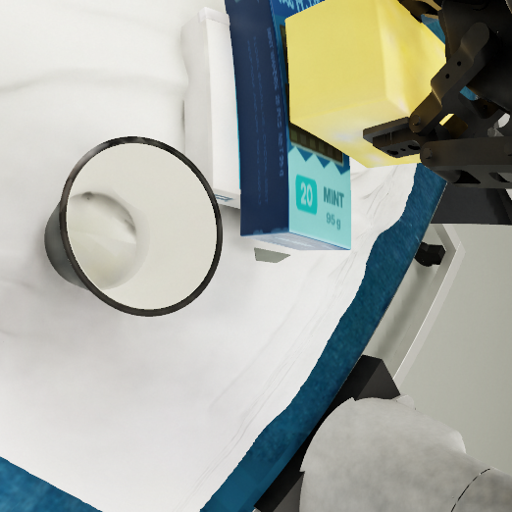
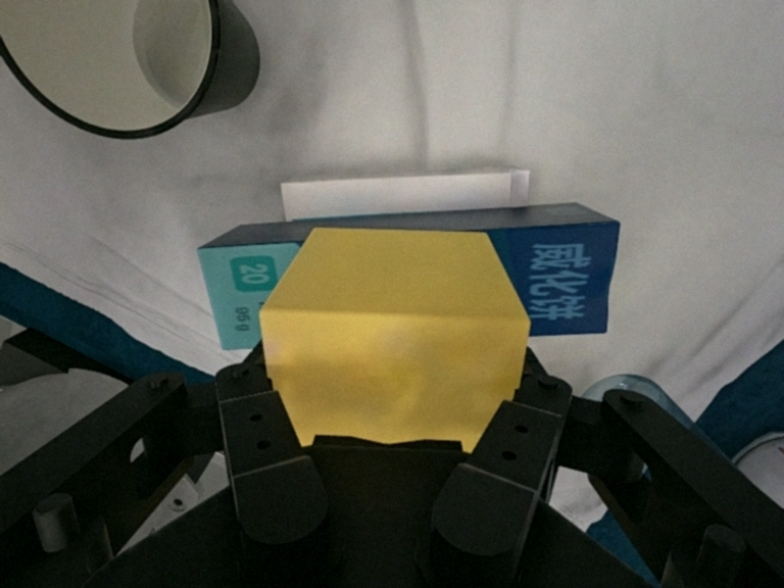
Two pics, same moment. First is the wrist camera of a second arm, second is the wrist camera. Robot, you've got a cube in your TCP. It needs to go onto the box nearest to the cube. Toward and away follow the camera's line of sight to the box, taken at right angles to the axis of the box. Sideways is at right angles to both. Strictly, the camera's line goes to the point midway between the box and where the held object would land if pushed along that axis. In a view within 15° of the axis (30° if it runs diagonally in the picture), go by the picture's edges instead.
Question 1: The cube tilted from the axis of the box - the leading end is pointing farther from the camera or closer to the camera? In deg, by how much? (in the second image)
4.6° closer

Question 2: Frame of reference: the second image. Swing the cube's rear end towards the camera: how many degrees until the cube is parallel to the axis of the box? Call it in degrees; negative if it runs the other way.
4.6

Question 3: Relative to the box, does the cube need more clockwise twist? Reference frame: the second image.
No.

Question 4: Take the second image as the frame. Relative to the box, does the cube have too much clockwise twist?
Yes.

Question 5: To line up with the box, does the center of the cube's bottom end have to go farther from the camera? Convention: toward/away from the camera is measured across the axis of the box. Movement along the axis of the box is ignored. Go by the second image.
No

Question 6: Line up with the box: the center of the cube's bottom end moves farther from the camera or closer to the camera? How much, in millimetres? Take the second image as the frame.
2.6 mm closer

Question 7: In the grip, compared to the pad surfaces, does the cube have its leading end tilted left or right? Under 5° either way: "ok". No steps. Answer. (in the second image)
ok

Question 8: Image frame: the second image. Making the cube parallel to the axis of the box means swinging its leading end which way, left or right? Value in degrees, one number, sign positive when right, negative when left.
1.2
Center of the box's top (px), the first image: (315, 92)
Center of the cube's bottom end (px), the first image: (329, 93)
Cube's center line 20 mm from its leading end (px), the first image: (353, 86)
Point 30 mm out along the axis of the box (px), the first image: (348, 79)
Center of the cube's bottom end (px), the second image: (397, 305)
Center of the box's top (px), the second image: (404, 292)
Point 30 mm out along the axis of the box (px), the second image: (402, 319)
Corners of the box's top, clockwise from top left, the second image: (194, 247), (622, 221), (608, 335), (221, 351)
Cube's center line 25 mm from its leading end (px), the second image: (395, 335)
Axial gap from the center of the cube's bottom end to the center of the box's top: 10.7 mm
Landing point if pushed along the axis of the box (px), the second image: (398, 296)
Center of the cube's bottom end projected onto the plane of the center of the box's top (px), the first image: (318, 97)

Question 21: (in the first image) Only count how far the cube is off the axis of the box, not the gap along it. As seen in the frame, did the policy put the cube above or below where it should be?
Below

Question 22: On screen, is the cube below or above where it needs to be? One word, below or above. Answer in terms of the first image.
below
